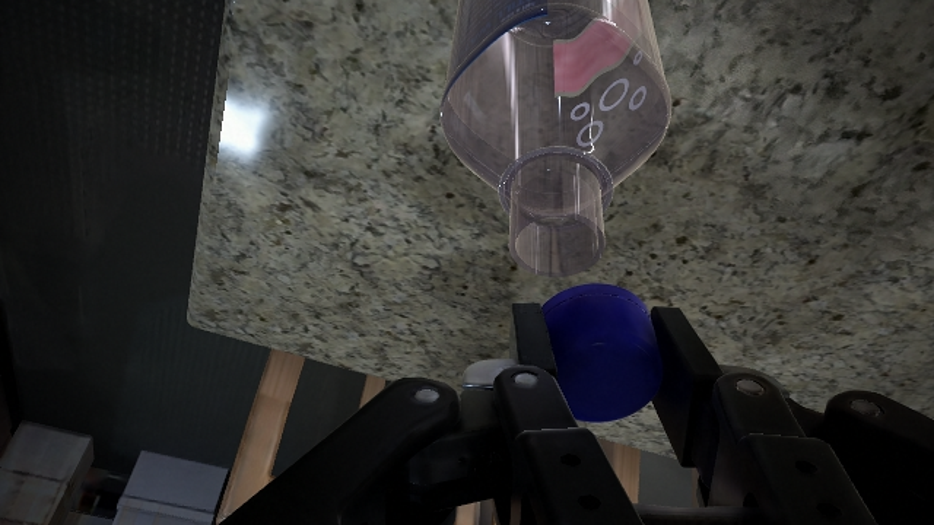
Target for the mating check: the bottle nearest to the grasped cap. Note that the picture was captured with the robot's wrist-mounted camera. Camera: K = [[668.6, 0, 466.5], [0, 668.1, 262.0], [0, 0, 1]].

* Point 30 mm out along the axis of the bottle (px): (558, 339)
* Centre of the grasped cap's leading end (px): (590, 329)
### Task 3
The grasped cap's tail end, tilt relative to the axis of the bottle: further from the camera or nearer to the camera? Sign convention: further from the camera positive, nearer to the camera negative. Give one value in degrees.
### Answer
-12.1
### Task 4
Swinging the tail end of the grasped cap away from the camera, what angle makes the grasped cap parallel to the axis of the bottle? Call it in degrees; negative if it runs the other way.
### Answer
12.1
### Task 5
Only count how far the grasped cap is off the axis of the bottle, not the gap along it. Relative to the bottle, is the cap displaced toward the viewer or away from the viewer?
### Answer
Away from the viewer
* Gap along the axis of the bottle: 0.020 m
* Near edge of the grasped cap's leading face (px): (588, 282)
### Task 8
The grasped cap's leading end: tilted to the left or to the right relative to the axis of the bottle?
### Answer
Left
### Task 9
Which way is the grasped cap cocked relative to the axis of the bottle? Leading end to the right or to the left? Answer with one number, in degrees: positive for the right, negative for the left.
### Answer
-4.6
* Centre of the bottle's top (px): (556, 246)
